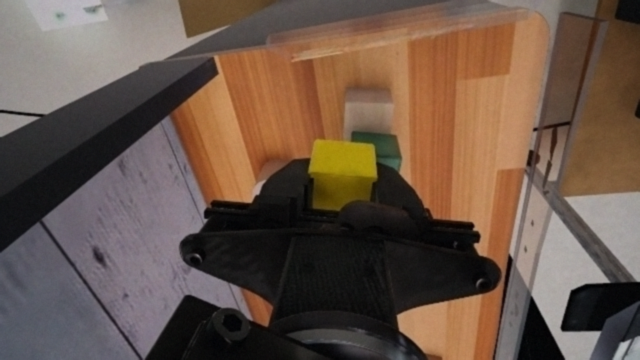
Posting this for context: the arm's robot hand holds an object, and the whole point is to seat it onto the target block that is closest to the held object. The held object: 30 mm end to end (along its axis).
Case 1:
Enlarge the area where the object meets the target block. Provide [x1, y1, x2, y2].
[240, 80, 450, 290]
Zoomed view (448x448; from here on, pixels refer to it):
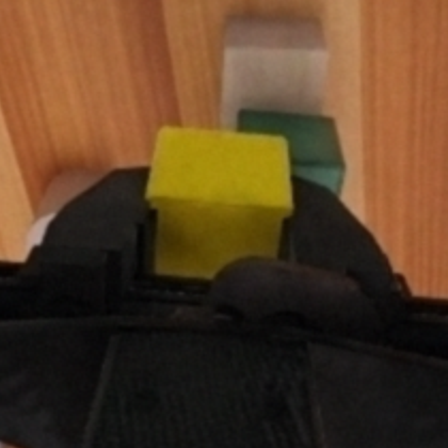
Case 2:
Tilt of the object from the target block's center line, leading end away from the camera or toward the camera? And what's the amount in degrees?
toward, 1 deg
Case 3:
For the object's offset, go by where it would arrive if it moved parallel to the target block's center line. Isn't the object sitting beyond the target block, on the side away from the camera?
No
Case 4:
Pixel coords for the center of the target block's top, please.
(284, 208)
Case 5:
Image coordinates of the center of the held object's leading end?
(218, 182)
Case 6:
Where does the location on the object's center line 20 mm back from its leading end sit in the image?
(215, 230)
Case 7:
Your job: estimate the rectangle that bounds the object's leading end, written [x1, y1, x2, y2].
[155, 124, 287, 236]
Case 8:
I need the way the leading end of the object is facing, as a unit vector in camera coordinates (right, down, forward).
[0.08, -0.55, 0.83]
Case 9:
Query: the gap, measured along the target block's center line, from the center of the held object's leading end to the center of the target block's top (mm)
15.3 mm
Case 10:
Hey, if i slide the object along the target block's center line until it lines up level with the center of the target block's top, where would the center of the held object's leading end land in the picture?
(220, 152)
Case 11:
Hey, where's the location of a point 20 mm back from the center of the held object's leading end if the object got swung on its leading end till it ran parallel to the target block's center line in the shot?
(214, 229)
